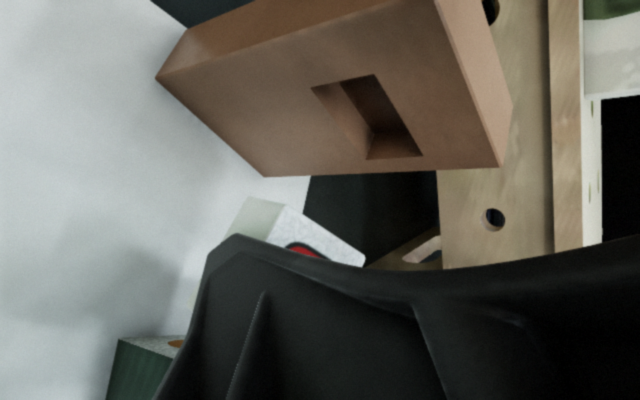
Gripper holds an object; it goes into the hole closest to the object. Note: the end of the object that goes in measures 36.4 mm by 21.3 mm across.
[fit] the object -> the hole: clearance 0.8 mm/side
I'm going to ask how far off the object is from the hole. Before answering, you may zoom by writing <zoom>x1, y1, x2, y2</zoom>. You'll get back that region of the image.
<zoom>210, 20, 480, 290</zoom>
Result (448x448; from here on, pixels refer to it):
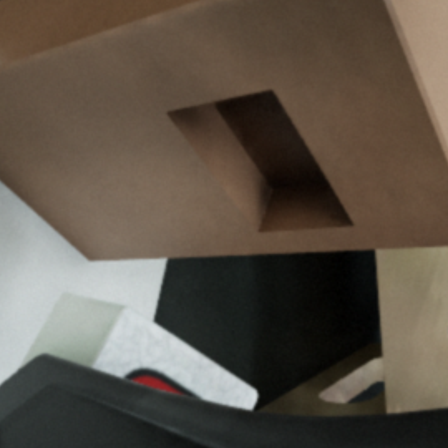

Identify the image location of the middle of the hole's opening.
(264,171)

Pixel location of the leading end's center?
(163,341)

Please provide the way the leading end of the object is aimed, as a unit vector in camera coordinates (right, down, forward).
[0.44, -0.87, 0.21]

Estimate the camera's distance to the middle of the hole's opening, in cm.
13.5 cm

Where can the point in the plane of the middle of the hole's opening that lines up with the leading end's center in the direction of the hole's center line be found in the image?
(220,188)

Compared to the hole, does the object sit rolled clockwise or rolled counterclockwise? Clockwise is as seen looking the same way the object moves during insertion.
counterclockwise

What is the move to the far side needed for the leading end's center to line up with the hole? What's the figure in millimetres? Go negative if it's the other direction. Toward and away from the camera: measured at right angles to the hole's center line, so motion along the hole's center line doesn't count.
-10.5

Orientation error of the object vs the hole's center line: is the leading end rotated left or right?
right

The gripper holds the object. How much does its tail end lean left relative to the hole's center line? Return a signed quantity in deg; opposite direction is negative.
7

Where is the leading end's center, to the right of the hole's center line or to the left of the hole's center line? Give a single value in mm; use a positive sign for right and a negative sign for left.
-7.0

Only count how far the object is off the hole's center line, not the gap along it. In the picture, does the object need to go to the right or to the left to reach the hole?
It needs to go to the right.

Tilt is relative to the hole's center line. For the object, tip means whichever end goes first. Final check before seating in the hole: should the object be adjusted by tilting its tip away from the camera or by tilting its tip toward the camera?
It should be adjusted by tilting its tip 12° away from the camera.

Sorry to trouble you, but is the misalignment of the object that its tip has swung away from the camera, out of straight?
No
